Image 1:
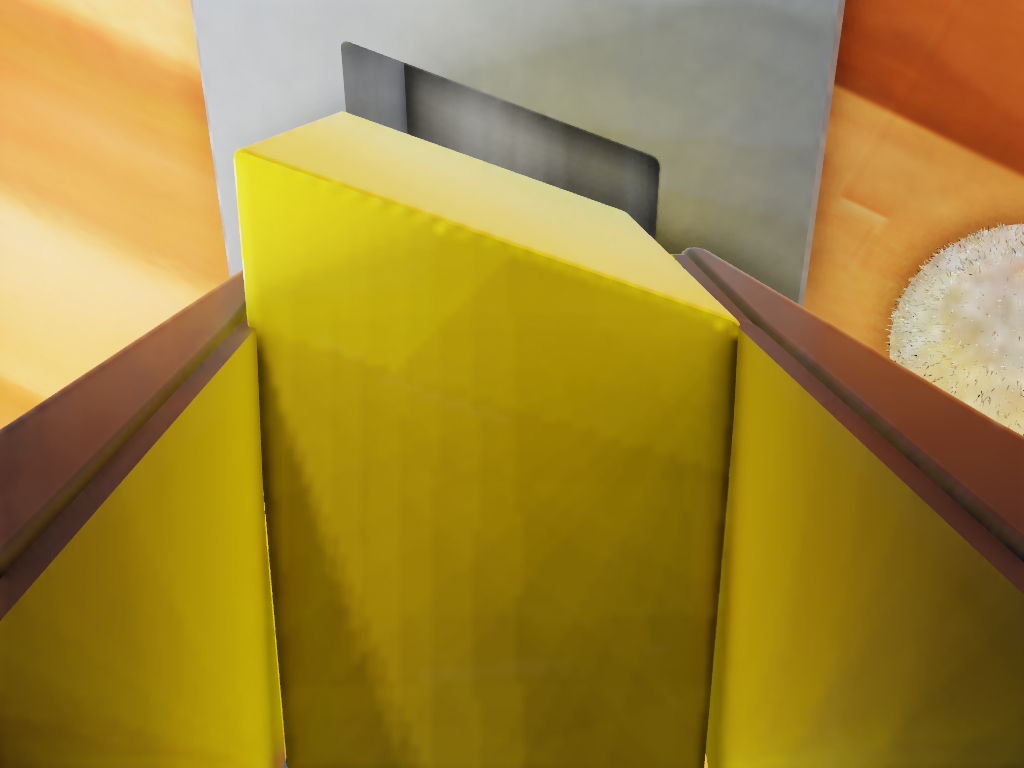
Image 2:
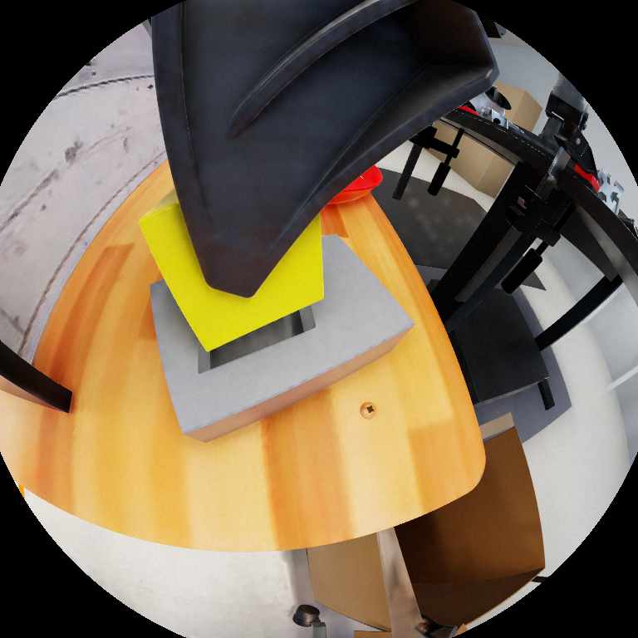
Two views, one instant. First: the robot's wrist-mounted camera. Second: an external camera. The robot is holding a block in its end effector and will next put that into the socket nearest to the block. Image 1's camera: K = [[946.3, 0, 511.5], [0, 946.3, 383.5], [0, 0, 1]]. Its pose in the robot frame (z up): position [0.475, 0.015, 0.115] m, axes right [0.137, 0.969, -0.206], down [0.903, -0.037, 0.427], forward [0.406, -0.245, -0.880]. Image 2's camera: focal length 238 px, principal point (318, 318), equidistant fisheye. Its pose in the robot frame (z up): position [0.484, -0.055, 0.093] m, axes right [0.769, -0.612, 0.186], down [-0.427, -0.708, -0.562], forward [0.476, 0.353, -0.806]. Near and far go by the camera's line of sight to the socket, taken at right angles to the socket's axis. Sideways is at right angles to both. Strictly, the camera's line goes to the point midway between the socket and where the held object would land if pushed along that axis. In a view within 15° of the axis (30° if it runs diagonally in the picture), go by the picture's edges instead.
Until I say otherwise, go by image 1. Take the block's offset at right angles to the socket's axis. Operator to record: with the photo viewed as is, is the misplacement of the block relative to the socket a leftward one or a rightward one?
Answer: Rightward
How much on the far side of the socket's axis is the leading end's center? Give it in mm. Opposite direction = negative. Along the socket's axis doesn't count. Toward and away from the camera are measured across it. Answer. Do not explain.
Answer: 3
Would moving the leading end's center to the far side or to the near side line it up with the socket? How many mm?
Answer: near side, 3 mm
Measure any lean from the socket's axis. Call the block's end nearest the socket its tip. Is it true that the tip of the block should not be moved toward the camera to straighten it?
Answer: No
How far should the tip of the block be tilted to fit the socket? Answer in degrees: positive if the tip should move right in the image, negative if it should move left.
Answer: +9°
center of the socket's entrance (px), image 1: (501, 306)
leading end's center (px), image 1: (487, 362)
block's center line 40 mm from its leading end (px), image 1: (497, 565)
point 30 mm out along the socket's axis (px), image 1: (415, 448)
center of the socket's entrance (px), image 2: (255, 308)
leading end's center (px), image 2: (264, 293)
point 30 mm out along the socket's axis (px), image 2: (254, 238)
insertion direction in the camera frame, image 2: [-0.19, 0.56, 0.81]
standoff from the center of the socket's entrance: 6 mm
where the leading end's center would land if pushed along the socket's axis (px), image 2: (264, 305)
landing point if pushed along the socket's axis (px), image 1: (501, 337)
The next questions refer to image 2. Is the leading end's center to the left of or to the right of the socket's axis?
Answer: right
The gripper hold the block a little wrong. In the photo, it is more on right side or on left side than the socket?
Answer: Right side
